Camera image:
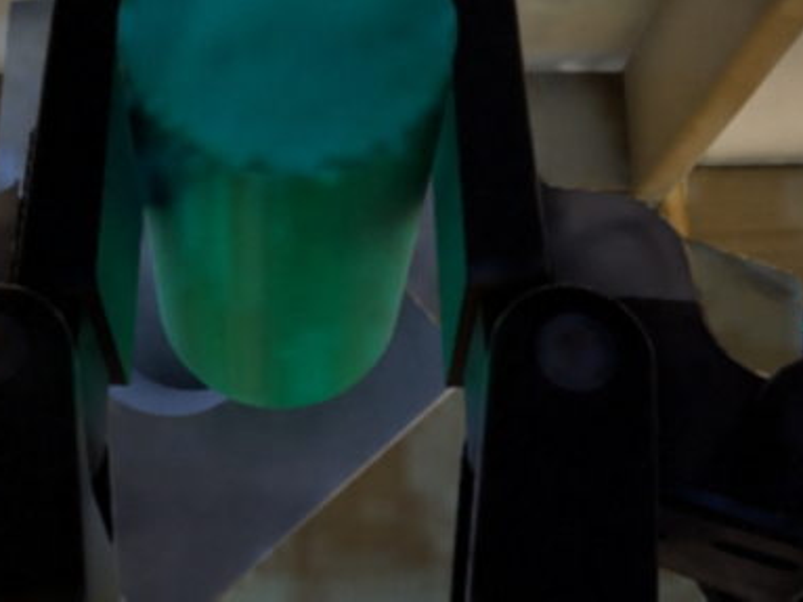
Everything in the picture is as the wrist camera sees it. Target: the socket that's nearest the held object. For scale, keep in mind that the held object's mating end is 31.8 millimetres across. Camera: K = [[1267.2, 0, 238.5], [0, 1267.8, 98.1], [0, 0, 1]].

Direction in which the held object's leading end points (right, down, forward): [0.01, 0.53, 0.85]
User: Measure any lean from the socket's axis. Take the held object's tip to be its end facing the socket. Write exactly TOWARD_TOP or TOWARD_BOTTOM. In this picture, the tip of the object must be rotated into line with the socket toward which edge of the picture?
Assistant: TOWARD_TOP
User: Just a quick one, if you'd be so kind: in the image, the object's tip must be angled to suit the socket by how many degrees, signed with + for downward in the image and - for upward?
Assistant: -25.2°
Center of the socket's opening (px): (170, 302)
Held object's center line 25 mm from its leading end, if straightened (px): (272, 297)
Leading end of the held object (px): (278, 290)
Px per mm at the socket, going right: 6.7
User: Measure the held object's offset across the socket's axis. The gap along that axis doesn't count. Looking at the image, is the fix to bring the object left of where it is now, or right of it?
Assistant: The fix is to bring it left.
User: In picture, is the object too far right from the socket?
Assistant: Yes
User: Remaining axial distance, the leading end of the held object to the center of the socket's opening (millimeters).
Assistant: Unclear from nearly end-on: probably 11 to 31 mm. A side view would settle it.
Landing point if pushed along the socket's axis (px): (281, 285)
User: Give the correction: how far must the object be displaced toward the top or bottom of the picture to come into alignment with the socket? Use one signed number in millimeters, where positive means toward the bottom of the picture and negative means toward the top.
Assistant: +2.6 mm
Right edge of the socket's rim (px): (280, 303)
